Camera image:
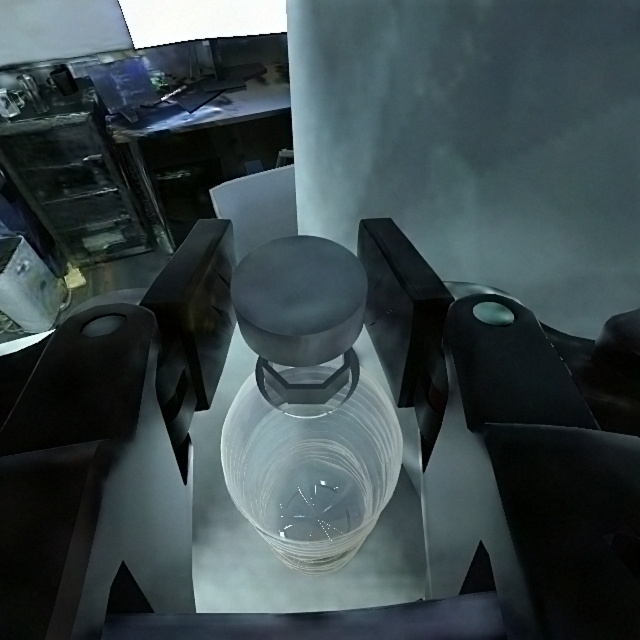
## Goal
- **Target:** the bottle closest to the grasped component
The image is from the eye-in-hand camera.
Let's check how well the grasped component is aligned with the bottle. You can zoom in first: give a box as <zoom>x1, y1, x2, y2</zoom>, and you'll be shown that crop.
<zoom>230, 260, 420, 450</zoom>
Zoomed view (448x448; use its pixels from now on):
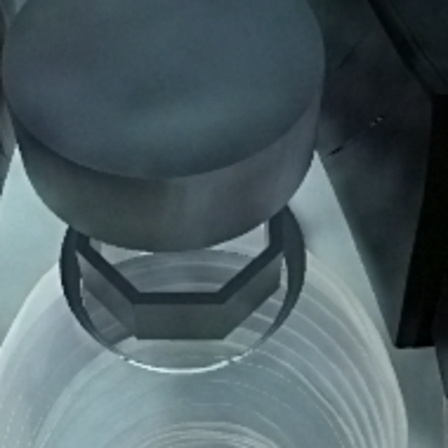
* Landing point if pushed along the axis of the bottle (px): (173, 199)
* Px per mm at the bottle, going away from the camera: 8.1
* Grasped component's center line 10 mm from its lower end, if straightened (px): (164, 53)

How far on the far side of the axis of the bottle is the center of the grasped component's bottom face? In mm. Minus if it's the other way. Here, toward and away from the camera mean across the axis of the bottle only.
1.9

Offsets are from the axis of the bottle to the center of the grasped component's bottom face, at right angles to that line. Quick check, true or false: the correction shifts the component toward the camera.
True
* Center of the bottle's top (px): (180, 213)
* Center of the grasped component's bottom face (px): (168, 127)
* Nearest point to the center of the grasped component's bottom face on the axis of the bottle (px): (176, 142)
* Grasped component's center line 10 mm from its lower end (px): (163, 53)

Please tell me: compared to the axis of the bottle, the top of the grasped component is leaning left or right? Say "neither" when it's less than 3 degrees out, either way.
neither

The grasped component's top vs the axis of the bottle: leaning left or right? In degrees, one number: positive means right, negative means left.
0
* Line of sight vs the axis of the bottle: 34 degrees

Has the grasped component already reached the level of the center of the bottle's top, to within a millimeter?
No
